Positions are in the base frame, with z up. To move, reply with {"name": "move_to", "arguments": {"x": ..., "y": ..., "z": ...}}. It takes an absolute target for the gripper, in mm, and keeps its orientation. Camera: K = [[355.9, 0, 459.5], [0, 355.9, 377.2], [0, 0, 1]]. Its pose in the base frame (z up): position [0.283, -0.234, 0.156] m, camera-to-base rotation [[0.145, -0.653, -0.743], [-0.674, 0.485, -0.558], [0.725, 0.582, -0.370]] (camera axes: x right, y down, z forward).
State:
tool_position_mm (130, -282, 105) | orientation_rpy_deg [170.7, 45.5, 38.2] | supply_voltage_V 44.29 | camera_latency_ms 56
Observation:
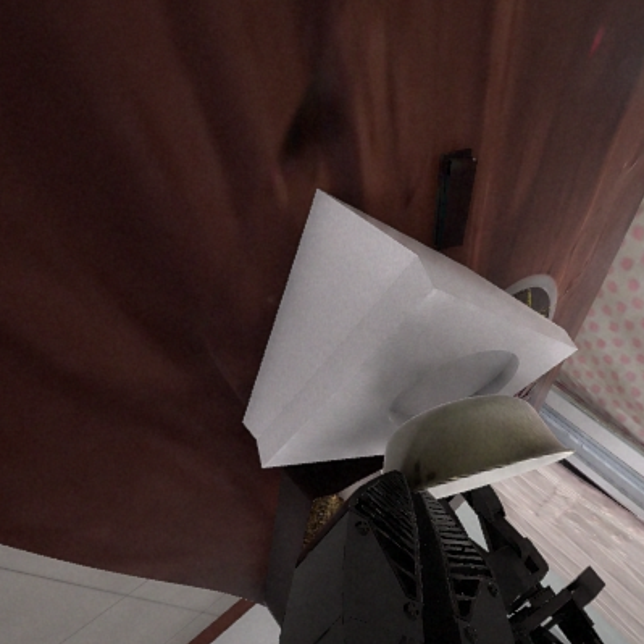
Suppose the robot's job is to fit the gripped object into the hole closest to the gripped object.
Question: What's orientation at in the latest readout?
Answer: [170.7, 45.5, 38.2]
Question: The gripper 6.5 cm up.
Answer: {"name": "move_to", "arguments": {"x": 130, "y": -282, "z": 170}}
